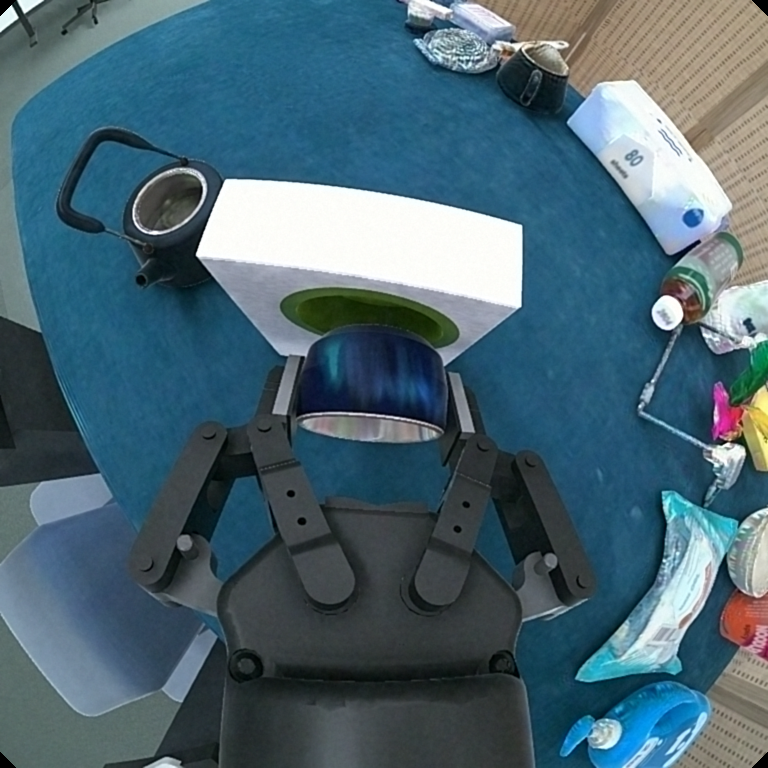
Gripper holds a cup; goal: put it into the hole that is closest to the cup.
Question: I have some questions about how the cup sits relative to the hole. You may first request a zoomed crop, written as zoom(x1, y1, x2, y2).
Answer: zoom(250, 210, 560, 520)
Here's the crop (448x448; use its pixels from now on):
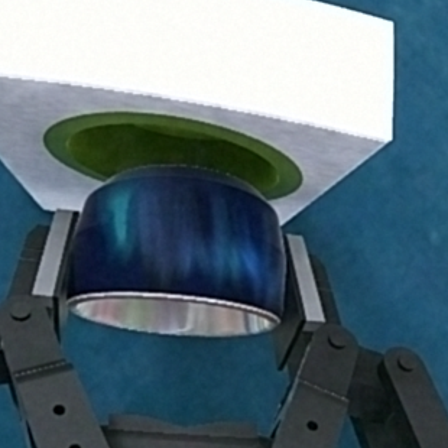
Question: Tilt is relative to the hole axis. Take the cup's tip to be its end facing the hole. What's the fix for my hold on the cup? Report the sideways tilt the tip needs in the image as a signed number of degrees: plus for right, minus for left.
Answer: 4°
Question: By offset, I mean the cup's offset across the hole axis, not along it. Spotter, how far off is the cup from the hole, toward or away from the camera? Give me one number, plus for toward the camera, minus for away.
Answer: -3.1 mm
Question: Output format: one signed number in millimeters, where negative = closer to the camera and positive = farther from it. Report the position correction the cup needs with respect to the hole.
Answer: -3.1
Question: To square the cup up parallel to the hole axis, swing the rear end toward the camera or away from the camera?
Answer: away
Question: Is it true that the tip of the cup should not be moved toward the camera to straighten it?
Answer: No
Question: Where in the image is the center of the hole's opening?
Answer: [171, 166]
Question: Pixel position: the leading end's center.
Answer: [182, 199]
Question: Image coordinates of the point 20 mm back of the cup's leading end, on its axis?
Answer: [177, 263]
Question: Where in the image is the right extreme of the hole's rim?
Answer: [276, 184]
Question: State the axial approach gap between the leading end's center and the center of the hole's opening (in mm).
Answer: 8.8
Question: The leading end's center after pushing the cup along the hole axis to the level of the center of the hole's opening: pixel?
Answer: [187, 172]
